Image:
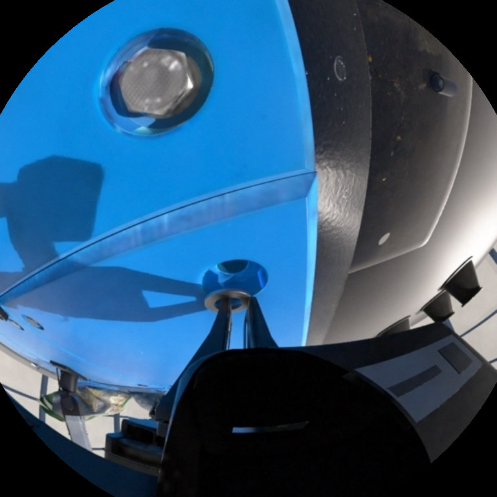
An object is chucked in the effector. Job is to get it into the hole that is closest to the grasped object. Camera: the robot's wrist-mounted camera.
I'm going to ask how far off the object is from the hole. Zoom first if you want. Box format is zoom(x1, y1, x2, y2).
zoom(190, 230, 310, 350)
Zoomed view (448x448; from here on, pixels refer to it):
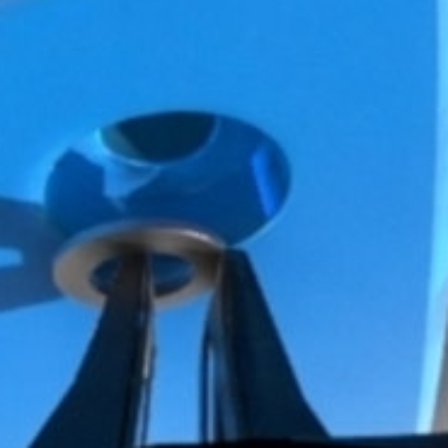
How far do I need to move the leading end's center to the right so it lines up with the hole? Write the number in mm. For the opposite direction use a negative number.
+5.9
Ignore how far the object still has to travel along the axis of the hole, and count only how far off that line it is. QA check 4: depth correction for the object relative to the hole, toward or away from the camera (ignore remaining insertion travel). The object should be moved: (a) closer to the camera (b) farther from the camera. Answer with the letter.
a
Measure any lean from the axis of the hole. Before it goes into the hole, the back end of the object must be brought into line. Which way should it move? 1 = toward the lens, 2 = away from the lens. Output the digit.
1
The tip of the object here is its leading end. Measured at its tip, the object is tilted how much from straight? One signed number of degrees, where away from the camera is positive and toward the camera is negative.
-3°
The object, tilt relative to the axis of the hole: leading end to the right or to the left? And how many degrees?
1 deg right
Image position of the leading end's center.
(140, 262)
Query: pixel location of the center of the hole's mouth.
(168, 198)
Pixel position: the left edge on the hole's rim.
(45, 212)
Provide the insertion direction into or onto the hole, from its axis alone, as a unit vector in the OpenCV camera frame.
[-0.16, -0.68, 0.72]
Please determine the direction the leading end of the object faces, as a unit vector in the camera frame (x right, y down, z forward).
[-0.14, -0.72, 0.68]
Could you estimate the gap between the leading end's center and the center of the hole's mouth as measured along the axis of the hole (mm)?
3.7
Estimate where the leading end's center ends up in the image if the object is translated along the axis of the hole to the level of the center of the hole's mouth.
(138, 245)
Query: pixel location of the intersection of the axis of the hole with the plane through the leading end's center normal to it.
(171, 216)
